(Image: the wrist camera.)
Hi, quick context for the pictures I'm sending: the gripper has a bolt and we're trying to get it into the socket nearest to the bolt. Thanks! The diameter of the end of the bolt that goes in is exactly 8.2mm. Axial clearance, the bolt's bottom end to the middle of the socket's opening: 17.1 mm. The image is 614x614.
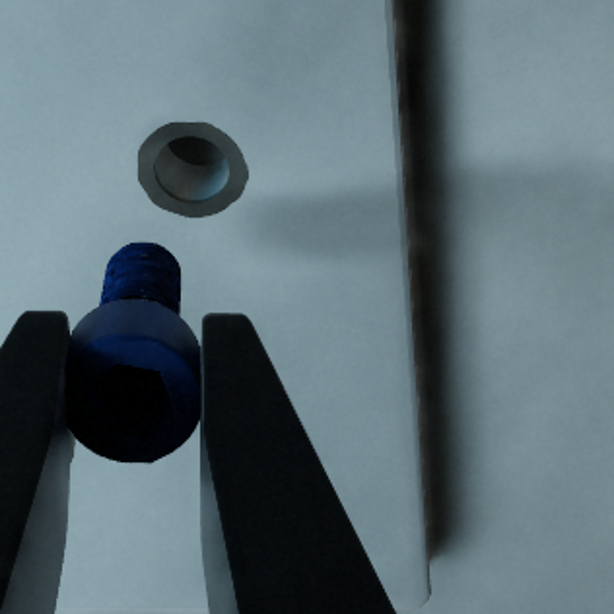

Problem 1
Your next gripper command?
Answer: Swing the bolt's back end 4° left and 11° away from the camera, pivoting on its leading end. Move the bolt 2.2 mm right and 4.8 mm towards the camera. Then push it straight in.
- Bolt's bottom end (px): (143, 275)
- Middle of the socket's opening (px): (191, 170)
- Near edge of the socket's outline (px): (200, 137)
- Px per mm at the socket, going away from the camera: 7.6
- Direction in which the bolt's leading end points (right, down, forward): [0.06, -0.34, 0.94]
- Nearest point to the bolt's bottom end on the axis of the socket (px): (173, 244)
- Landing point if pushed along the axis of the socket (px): (164, 200)
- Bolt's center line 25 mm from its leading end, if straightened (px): (103, 419)
